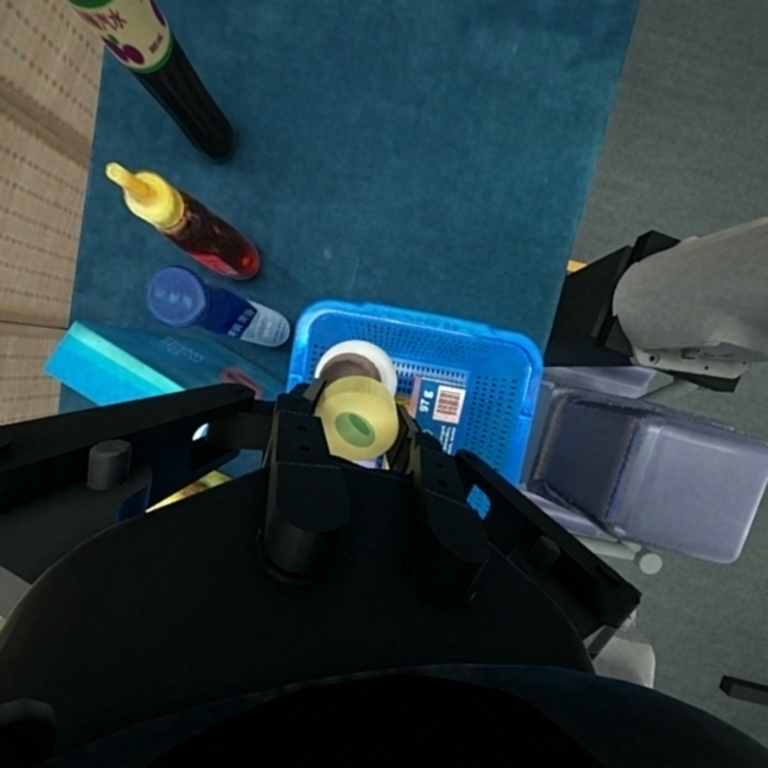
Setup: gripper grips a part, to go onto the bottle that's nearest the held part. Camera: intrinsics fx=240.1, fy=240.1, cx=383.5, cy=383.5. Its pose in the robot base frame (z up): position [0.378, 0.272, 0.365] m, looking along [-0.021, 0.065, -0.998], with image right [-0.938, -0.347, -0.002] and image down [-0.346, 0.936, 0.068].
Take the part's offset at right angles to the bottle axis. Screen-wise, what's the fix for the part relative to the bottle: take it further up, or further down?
Take it further up on the screen.
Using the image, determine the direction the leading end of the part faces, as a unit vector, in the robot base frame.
[0.18, -0.35, -0.92]
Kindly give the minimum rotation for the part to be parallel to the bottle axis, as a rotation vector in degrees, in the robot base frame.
[21, 10, 0]
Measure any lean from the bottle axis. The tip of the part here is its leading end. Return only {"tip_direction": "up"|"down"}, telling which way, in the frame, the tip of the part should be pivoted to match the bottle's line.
{"tip_direction": "down"}
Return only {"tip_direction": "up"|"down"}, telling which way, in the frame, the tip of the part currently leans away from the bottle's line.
{"tip_direction": "up"}
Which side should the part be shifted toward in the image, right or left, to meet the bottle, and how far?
Left, 8.6 mm
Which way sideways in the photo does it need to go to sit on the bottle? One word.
left
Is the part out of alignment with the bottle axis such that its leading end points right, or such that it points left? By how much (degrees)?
left, 2°
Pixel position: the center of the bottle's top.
(345, 386)
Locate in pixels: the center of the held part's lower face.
(357, 409)
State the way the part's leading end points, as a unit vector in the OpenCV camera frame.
[-0.04, -0.46, 0.89]
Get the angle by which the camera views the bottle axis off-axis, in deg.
10°
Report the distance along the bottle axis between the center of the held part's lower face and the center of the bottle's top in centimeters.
Can't tell exactly from nearly end-on: about 0.40 to 2.00 cm. A side view would settle it.
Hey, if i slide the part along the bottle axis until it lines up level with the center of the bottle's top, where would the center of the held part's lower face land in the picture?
(360, 404)
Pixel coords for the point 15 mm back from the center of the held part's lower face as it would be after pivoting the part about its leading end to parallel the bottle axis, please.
(354, 414)
